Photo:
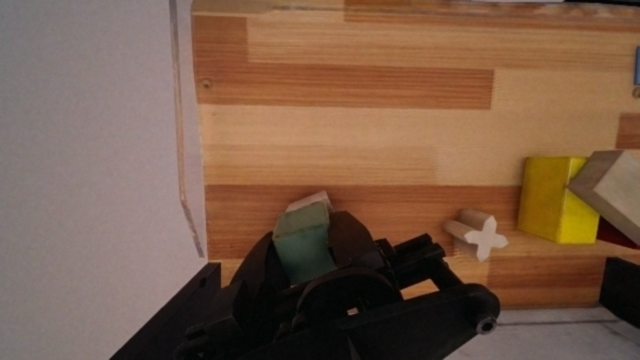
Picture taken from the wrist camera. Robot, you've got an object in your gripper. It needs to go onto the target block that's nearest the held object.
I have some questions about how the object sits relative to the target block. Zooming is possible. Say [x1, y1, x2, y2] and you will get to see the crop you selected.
[240, 170, 360, 290]
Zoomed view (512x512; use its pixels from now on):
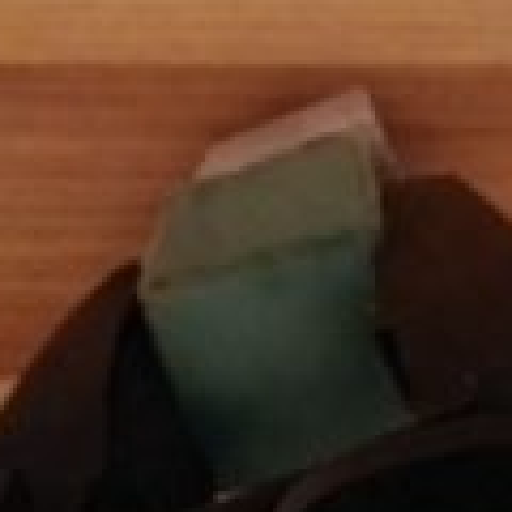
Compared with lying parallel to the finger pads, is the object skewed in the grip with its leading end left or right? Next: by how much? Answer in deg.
0°
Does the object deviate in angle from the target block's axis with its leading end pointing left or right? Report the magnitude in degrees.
0°
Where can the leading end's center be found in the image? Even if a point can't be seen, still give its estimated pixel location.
(292, 249)
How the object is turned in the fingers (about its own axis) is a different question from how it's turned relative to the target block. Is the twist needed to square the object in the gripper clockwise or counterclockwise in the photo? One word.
counterclockwise
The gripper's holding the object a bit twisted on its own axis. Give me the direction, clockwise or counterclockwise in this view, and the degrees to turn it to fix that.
Counterclockwise, 8°
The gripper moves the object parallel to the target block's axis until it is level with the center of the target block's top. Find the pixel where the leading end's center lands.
(293, 242)
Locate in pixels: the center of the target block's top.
(316, 238)
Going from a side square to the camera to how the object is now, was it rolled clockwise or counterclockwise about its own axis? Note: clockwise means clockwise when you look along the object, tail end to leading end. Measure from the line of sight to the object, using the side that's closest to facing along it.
counterclockwise
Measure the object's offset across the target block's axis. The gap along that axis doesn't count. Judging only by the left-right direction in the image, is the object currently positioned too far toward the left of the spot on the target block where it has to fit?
Yes
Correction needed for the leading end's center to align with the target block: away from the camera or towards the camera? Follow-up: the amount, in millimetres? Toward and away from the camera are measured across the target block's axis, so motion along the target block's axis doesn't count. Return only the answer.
towards, 0.7 mm
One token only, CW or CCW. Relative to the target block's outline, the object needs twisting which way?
CCW
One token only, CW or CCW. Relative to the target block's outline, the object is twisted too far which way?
CW
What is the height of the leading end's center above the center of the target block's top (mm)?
3.1 mm
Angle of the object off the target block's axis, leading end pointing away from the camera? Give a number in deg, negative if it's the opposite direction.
-9
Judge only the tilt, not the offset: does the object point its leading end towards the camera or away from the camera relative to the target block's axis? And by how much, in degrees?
towards, 9°
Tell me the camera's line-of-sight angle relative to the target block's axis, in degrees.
18°
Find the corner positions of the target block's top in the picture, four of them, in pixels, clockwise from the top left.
(185, 186), (374, 111), (444, 288), (259, 361)
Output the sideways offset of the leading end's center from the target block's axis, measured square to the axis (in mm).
3.6 mm
